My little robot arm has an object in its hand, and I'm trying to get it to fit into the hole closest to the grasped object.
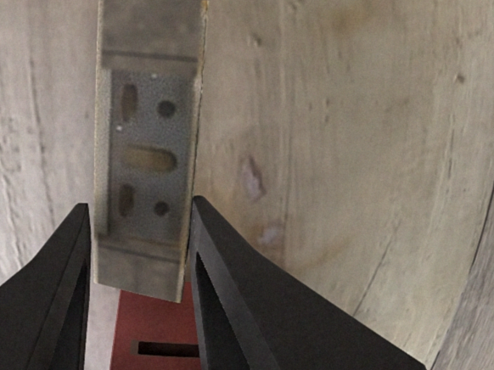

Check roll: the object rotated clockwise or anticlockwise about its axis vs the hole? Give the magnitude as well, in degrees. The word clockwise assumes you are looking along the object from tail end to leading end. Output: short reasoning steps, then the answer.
Across its leading end, its midline runs from (95, 280) to (182, 300)
Matched to the hole, that would run from (92, 287) to (183, 292)
So it's rolled about 16° clockwise
=> clockwise, 16°
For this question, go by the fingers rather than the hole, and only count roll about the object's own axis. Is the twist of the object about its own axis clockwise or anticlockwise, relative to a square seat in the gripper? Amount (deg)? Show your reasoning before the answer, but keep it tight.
Across its leading end, its midline runs from (95, 280) to (182, 300)
Square in the fingers, that would run from (91, 289) to (183, 291)
So it's rolled about 20° clockwise
=> clockwise, 20°
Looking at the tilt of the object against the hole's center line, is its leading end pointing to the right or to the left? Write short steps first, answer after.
Leading end at (137, 290)
50 mm back along its center line: (146, 127)
If it were straight, that would be at (151, 128)
The difference has a component of 5.6 px to the left
At about 4.01 px/mm, that's 5.6 / 4.01 = 1.4 mm
Its tail end leans asin(1.4 / 50) = 2° that way, so its leading end points to the right
=> right
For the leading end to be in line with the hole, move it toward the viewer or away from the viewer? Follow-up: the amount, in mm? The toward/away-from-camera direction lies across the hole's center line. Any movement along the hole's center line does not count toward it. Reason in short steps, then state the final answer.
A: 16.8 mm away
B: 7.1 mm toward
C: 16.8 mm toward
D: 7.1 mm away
Leading end at (137, 290), hole at (187, 350)
Gap along the axis ≈ 15.6 mm
Pushed straight in, it lands at (134, 328)
Its miss has a component of 15.5 px away from the viewer
Scale that way ≈ 2.19 px/mm
Offset = 15.5 / 2.19 = 7.1 mm
=> B
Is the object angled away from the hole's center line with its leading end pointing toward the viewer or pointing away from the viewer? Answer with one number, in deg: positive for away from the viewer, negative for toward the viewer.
-1
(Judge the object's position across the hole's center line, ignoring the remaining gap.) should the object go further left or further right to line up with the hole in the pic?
further right
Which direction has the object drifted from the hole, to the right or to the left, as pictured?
It has drifted to the left.
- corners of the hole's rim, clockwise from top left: (138, 341), (234, 345), (237, 358), (137, 354)
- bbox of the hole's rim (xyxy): [137, 341, 237, 358]
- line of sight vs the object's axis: 53°
